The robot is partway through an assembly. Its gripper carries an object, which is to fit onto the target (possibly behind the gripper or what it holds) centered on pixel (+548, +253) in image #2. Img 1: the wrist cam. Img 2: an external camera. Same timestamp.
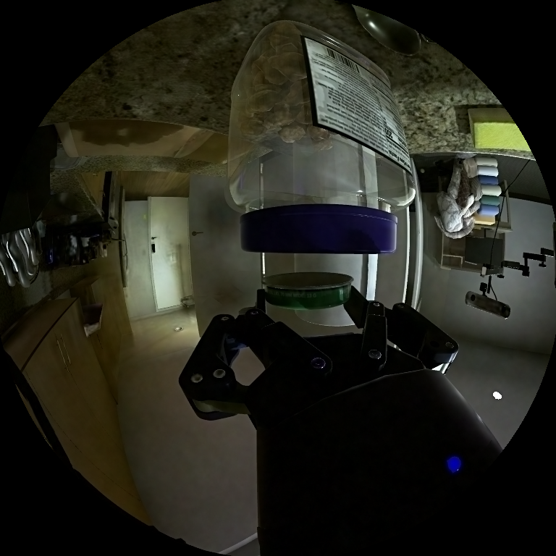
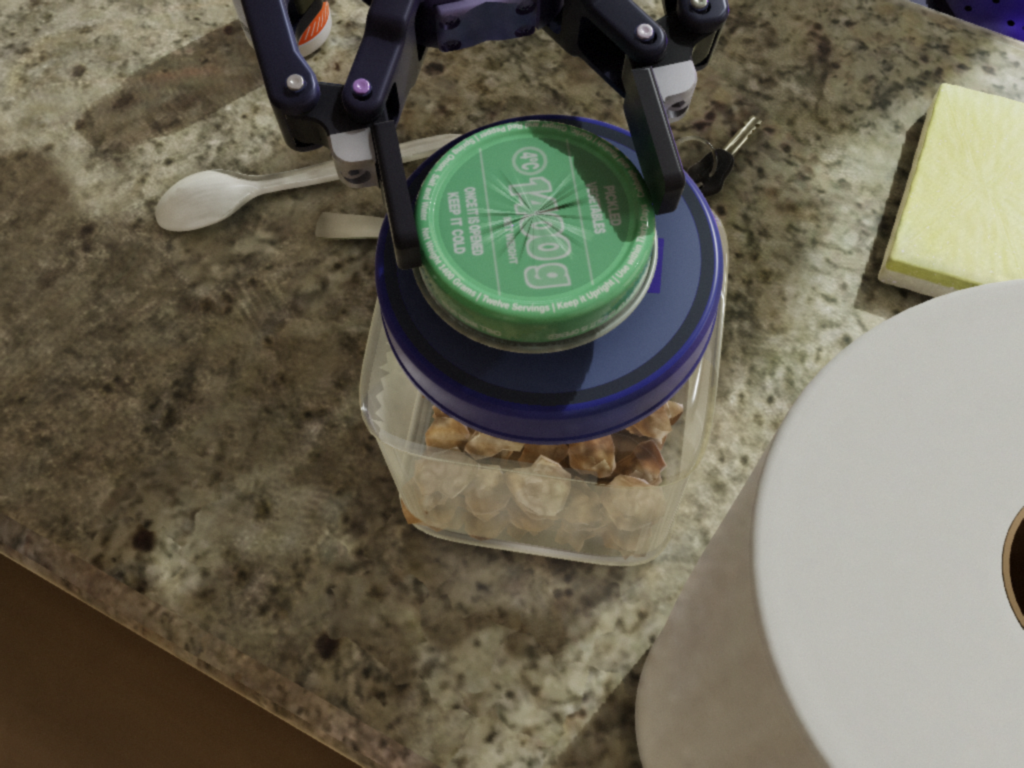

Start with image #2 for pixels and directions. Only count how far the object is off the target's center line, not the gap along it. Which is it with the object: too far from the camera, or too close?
Too close to the camera, 10.5 mm.
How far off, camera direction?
10.5 mm too close to the camera.
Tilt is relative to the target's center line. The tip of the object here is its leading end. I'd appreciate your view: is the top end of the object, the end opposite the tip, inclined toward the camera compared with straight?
No
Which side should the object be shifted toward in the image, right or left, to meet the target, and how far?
Right, 4.5 mm
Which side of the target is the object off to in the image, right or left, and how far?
Left, 4.5 mm
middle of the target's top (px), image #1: (318, 249)
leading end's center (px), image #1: (307, 277)
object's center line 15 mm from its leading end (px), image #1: (307, 295)
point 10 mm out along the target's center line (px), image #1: (318, 262)
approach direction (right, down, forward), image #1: [-0.02, -0.98, -0.18]
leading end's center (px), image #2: (533, 244)
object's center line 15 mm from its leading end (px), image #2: (533, 216)
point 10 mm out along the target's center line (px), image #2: (548, 237)
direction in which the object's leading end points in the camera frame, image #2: [0.01, 0.43, 0.90]
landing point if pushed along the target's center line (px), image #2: (534, 281)
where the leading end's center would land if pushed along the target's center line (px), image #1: (307, 249)
